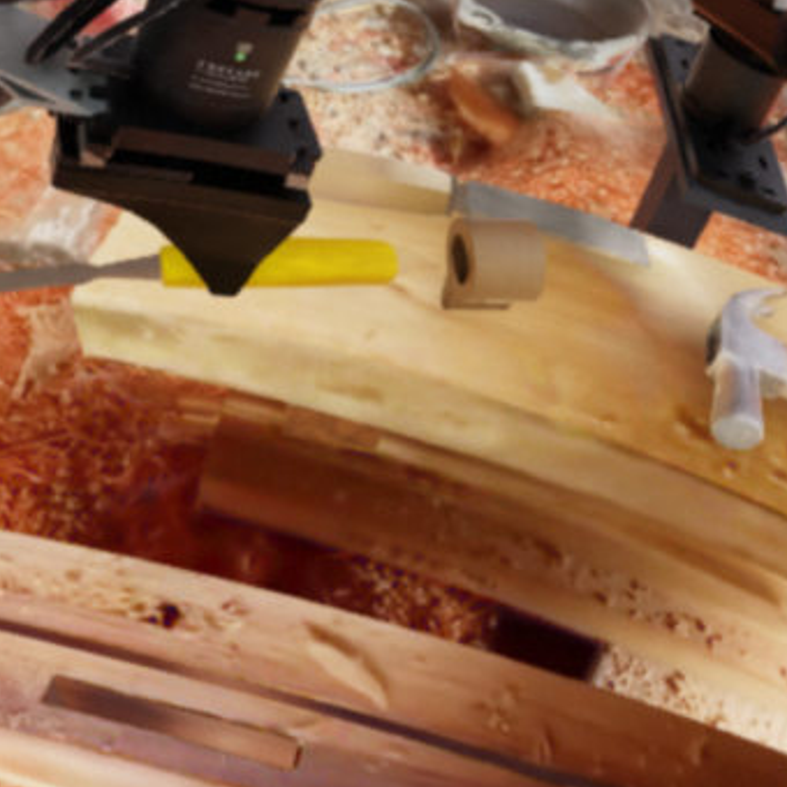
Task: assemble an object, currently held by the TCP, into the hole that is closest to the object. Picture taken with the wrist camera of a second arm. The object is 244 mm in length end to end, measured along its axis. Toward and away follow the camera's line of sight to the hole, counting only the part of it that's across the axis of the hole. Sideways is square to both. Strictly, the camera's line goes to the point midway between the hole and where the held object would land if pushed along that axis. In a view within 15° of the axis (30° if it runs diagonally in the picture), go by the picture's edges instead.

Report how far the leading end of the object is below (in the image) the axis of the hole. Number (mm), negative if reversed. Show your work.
Leading end at (395, 263), hole at (460, 259)
Gap along the axis ≈ 32.5 mm
Pushed straight in, it lands at (459, 262)
Its miss has a component of 3.6 px down in the image
Scale that way ≈ 1.95 px/mm
Offset = 3.6 / 1.95 = 1.8 mm
=> 1.8
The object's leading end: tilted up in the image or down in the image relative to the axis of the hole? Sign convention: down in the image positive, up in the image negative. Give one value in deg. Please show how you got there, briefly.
Leading end at (395, 263)
50 mm back along its center line: (293, 262)
If it were straight, that would be at (293, 267)
The difference has a component of 5.1 px up in the image
At about 2.01 px/mm, that's 5.1 / 2.01 = 2.5 mm
Its back end leans asin(2.5 / 50) = 3° that way, so its leading end points down in the image
=> 3
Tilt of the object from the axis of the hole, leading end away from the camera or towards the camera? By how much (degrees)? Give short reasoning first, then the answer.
If it were straight, the object would be seen about 75° from end-on
It's seen about 72° from end-on
Its back end leans 75 - 72 = 3° towards the camera, so its leading end points away from the camera
=> Away, 3 degrees
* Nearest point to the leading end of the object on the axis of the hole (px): (395, 259)
